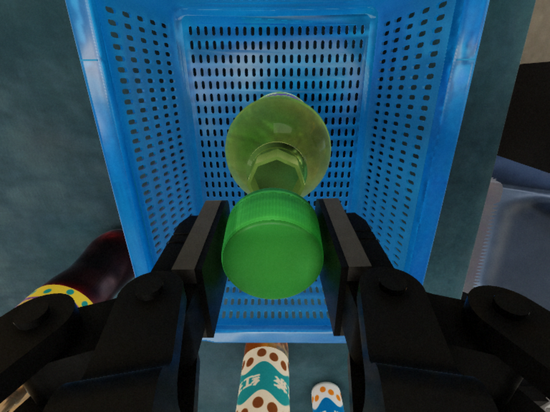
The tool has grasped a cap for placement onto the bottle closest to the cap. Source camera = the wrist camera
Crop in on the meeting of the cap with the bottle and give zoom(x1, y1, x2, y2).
zoom(180, 80, 380, 280)
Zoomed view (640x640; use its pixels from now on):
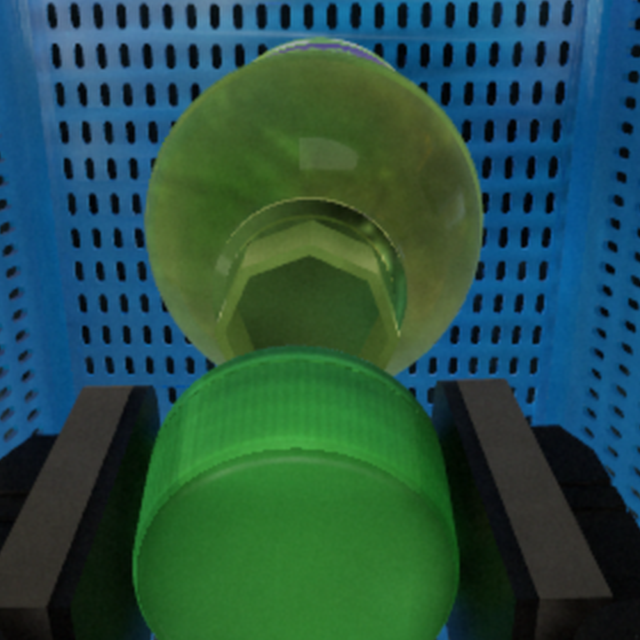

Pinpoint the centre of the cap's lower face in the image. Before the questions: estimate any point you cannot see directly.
(297, 477)

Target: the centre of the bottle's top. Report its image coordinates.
(306, 335)

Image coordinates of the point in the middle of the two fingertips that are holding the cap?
(296, 492)

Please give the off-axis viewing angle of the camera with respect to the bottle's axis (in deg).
19°

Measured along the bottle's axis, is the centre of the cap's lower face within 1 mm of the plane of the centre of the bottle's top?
No

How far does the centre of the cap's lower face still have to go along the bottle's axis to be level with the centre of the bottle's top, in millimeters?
32.1 mm

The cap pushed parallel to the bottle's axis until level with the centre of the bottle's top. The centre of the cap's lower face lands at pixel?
(304, 367)

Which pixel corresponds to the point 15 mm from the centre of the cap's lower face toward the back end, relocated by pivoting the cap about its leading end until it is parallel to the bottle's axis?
(292, 555)

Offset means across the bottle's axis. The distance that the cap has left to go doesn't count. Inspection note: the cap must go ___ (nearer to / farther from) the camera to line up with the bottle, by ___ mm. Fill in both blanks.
Nearer to, 4.6 mm

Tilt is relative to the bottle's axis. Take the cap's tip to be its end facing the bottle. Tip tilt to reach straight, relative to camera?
4° away from the camera.

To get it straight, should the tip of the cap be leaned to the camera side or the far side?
Lean it 4° to the far side.
